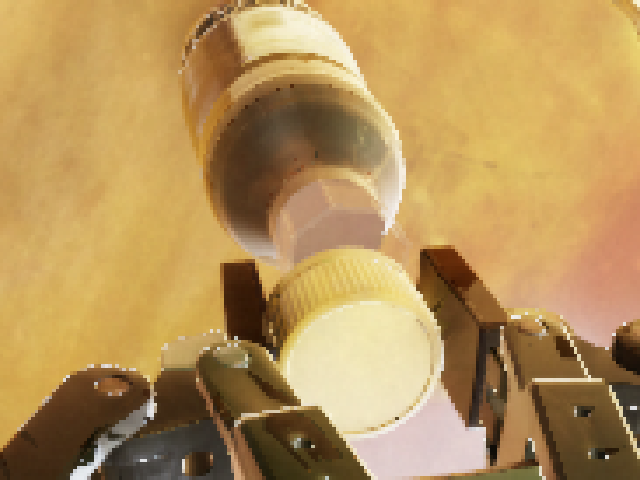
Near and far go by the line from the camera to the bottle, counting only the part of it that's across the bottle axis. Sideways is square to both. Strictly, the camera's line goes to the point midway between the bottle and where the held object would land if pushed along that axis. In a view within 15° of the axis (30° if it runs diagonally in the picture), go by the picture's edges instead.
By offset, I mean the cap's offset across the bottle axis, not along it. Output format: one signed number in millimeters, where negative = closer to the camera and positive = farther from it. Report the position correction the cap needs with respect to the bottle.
-7.6

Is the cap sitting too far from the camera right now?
Yes

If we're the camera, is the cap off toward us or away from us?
away from us

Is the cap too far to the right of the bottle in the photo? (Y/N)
N
